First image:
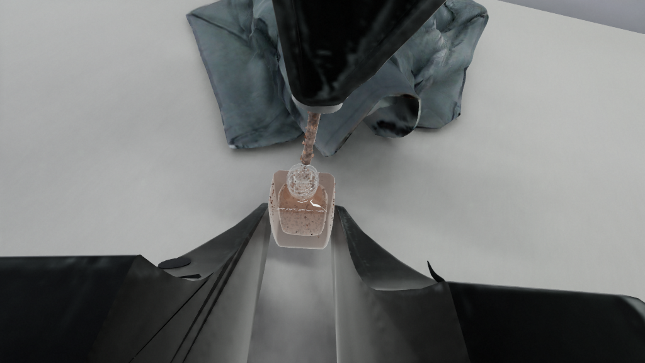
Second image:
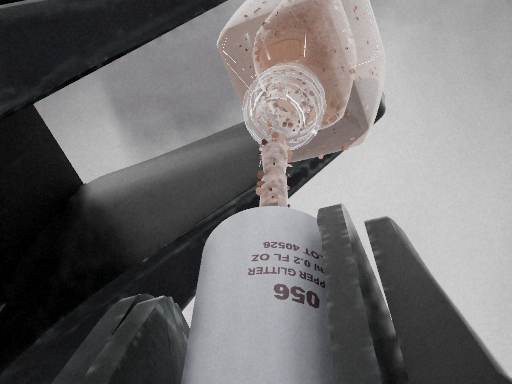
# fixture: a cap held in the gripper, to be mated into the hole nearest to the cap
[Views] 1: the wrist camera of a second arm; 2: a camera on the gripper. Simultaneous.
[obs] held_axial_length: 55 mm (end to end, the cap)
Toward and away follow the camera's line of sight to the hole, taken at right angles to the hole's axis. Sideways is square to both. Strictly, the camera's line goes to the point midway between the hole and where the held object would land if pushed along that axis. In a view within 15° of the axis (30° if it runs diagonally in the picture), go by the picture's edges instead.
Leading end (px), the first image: x=304, y=162
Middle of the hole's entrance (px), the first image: x=302, y=174
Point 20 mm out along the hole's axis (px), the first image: x=304, y=135
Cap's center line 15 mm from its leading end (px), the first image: x=311, y=127
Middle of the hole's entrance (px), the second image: x=278, y=119
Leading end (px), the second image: x=274, y=140
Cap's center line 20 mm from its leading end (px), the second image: x=272, y=230
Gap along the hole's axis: 6 mm
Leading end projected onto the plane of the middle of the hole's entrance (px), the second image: x=283, y=121
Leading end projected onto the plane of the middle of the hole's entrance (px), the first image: x=304, y=173
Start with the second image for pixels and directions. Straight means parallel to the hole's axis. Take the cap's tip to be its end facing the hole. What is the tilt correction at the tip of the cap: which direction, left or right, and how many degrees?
Right, 10.7°
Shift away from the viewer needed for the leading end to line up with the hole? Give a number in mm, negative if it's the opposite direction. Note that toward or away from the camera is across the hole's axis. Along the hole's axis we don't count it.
0
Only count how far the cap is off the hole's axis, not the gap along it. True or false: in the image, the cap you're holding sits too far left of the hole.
False
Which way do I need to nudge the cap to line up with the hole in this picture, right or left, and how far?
Left, 1 mm
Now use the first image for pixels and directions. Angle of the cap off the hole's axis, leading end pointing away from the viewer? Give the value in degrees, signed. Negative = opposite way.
-9.4
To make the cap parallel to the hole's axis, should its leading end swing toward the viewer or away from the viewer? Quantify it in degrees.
9.4 degrees away
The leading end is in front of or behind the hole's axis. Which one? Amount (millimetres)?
1 mm behind
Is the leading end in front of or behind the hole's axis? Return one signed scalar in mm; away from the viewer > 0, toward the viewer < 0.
1
